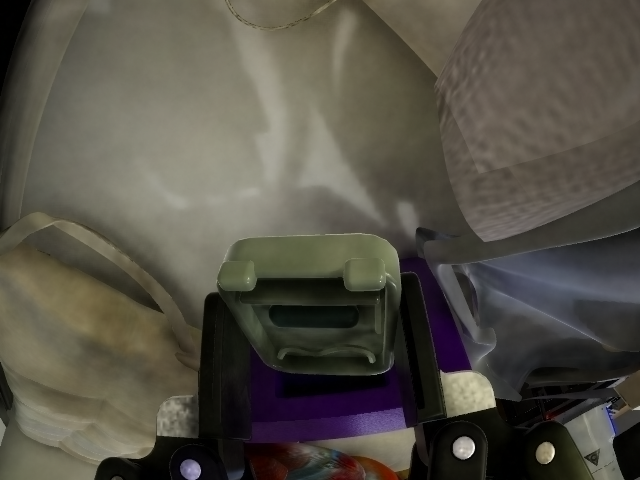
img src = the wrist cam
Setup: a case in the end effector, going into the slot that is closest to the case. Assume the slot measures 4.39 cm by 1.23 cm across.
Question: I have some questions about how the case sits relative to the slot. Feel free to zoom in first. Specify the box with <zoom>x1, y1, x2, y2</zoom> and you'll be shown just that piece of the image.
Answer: <zoom>210, 180, 480, 450</zoom>
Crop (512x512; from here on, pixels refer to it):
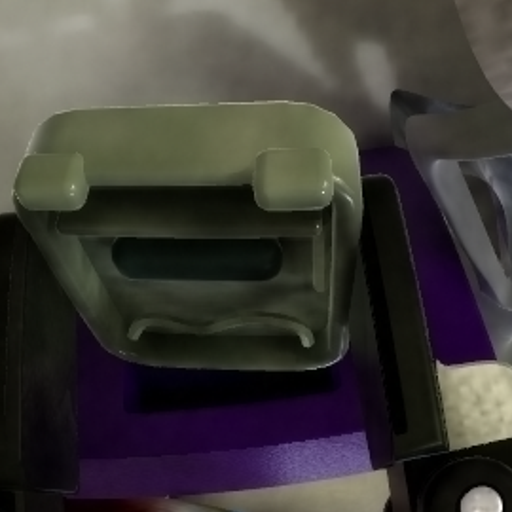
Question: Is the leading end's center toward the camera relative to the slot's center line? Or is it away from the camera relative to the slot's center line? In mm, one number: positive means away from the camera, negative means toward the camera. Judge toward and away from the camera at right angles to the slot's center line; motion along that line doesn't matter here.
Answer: -0.4
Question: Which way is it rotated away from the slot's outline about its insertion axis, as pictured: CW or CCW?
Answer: CW
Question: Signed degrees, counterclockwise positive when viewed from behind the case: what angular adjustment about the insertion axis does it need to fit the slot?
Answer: +9
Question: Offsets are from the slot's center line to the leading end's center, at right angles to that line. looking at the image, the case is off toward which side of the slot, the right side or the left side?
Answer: the right side
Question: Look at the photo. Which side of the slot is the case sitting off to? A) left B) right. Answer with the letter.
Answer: B
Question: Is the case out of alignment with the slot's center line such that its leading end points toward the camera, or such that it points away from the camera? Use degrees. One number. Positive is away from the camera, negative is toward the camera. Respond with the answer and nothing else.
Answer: 4
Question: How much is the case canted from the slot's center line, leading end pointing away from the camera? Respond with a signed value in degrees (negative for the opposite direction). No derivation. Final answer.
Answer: 4
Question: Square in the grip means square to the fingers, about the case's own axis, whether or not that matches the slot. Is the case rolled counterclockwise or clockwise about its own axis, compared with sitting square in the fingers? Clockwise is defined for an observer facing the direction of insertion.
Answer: Clockwise
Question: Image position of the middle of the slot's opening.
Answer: (229, 377)
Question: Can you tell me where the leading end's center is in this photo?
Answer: (230, 345)
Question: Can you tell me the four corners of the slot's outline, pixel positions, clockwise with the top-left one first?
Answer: (124, 361), (332, 337), (342, 389), (122, 414)
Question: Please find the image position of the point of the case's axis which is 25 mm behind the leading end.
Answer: (212, 277)
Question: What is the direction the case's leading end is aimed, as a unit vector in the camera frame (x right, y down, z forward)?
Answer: [0.13, 0.71, 0.69]
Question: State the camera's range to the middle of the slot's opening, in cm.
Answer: 12.8 cm
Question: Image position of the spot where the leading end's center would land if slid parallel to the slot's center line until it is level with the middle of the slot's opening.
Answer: (237, 377)
